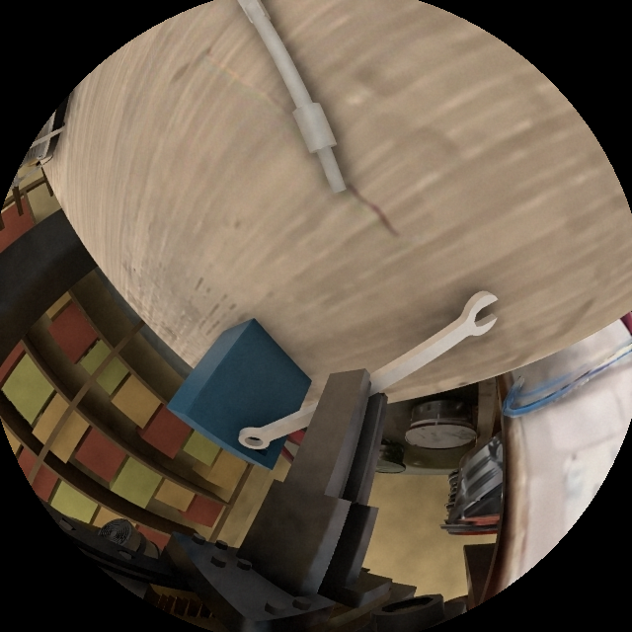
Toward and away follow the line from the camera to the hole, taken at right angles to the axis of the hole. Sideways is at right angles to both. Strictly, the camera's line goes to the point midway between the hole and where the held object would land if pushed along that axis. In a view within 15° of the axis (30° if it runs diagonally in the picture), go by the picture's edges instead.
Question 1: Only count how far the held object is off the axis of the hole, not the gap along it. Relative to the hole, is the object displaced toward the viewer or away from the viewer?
Toward the viewer
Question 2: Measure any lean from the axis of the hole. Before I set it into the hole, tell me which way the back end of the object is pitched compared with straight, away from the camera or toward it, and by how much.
Away from the camera by 5.1°
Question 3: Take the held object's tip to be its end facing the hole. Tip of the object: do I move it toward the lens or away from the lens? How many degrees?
Away from the lens, 5.1°
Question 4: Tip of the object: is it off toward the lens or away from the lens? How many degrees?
Toward the lens, 5.1°
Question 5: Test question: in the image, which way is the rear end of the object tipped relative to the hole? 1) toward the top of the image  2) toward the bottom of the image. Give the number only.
1
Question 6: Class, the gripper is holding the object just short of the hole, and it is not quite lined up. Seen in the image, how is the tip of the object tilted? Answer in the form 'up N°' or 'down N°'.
down 26.2°
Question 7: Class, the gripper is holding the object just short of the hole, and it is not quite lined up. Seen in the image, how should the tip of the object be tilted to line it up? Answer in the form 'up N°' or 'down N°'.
up 26.2°
